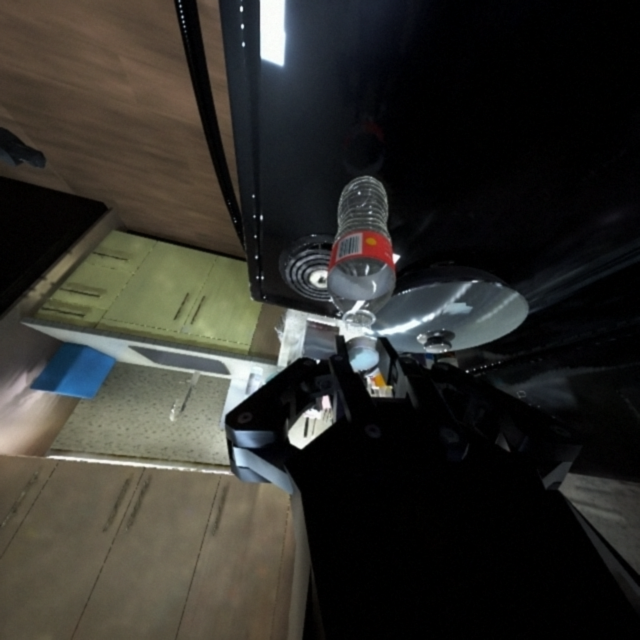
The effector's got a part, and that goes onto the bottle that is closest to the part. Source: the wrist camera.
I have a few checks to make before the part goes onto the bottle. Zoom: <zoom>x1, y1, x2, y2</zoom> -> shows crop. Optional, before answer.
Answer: <zoom>320, 290, 420, 390</zoom>
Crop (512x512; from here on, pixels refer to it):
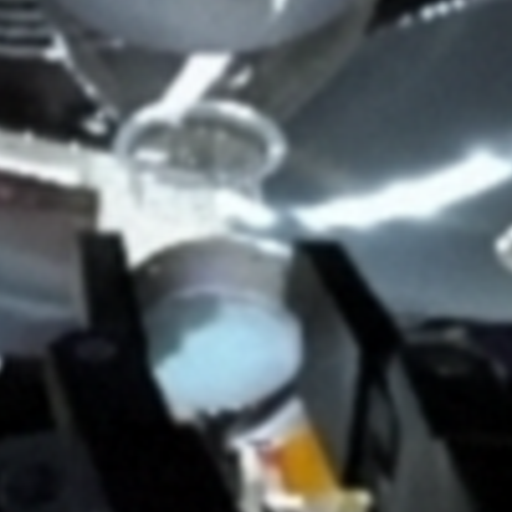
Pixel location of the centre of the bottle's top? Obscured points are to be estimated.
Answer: (195, 201)
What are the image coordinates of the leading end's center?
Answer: (204, 300)
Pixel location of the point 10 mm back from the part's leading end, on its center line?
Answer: (213, 350)
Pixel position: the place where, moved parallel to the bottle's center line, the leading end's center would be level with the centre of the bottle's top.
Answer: (205, 195)
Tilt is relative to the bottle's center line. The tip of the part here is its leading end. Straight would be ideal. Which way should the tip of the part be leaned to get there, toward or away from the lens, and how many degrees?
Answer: Toward the lens, 21°
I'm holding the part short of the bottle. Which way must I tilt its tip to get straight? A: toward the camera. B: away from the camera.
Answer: A
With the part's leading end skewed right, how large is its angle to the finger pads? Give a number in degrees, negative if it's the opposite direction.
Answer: -1
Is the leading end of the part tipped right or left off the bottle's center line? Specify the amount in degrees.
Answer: left, 8°
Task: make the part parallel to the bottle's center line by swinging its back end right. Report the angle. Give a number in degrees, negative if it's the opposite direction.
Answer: -8
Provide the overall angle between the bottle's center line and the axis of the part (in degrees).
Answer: 22°
